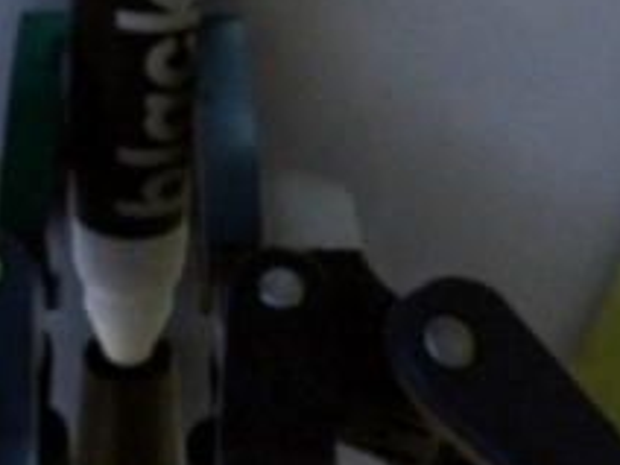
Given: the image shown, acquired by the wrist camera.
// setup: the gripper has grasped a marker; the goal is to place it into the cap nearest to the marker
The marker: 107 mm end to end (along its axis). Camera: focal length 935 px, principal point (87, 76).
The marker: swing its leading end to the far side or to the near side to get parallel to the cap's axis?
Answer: Near side
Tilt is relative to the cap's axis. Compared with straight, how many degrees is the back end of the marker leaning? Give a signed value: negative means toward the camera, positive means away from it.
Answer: -4°
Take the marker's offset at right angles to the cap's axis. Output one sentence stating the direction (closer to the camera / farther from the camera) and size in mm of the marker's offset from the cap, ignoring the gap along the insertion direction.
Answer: The marker is 2 mm closer to the camera.
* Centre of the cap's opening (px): (128, 355)
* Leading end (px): (127, 348)
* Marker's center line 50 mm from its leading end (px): (131, 84)
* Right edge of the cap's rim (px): (170, 356)
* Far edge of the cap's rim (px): (128, 329)
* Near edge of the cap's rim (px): (127, 383)
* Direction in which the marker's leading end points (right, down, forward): [0.01, 0.90, 0.43]
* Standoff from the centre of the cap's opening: 3 mm
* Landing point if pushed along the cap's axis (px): (127, 361)
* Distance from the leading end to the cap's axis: 2 mm
